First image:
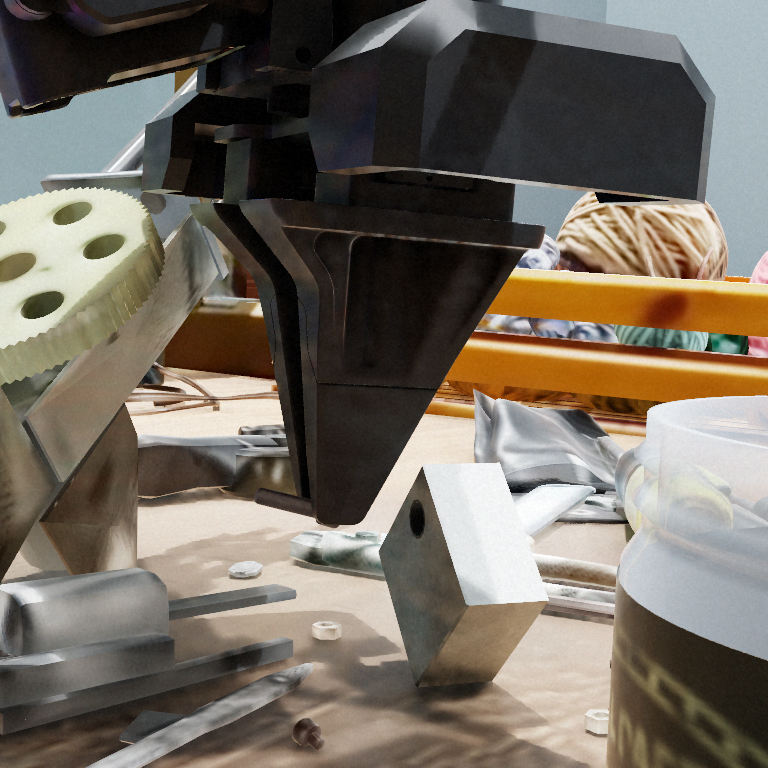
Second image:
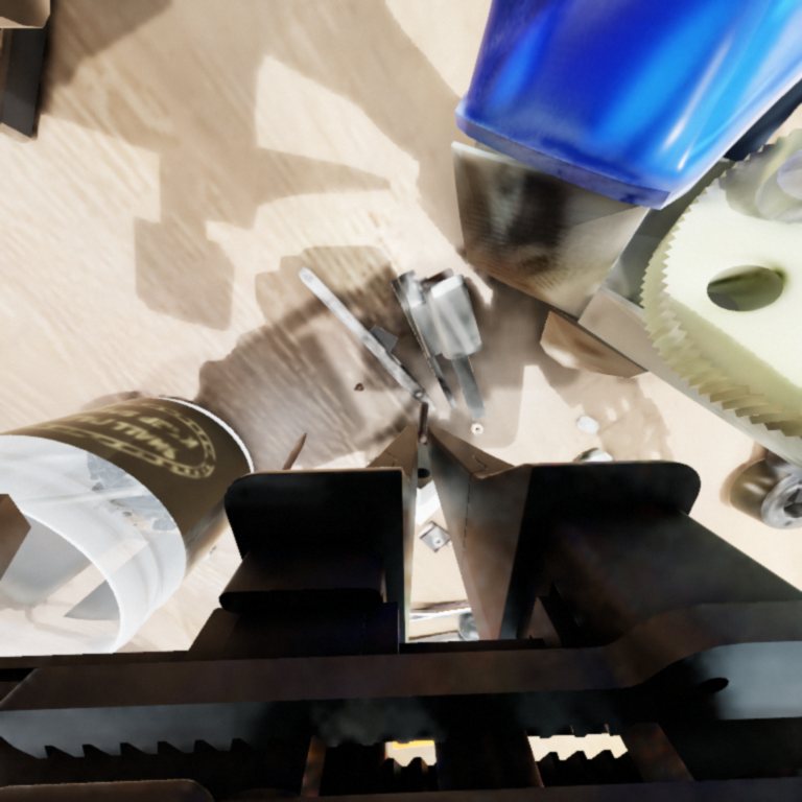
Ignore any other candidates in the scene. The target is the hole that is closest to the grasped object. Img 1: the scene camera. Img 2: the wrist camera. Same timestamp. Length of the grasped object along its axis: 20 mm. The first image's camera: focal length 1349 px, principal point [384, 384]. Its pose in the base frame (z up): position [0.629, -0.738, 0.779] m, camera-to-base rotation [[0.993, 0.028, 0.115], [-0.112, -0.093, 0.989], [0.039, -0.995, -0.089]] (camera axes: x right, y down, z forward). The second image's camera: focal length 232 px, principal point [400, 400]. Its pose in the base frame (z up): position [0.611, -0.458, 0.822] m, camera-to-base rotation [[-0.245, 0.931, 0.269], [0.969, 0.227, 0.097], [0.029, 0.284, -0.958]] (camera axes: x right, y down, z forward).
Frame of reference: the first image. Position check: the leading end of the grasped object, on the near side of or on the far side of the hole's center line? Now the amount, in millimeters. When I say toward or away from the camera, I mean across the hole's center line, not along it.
0.8 mm to the near side
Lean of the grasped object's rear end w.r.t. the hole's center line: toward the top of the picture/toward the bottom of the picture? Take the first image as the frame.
Up
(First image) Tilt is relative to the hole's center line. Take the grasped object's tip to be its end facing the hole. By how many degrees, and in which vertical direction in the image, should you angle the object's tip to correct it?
14.6° up
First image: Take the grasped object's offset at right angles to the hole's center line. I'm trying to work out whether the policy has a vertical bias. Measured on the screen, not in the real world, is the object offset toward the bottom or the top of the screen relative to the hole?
Top
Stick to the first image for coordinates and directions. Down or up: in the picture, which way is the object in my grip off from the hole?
up
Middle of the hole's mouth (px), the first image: [417, 519]
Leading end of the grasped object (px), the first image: [339, 515]
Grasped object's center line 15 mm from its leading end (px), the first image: [278, 500]
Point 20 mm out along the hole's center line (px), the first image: [336, 522]
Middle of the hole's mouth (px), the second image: [421, 473]
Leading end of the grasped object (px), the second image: [420, 439]
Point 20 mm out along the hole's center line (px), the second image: [421, 437]
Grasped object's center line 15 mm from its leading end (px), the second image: [423, 413]
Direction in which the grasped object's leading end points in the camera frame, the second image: [-0.04, 0.86, 0.51]
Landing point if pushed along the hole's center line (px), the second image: [420, 475]
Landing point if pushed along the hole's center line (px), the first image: [418, 512]
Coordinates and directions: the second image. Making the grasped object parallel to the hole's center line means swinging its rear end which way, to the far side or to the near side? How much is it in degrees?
13.9° to the far side
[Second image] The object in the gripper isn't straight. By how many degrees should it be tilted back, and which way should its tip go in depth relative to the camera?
13.9°, tip toward the camera
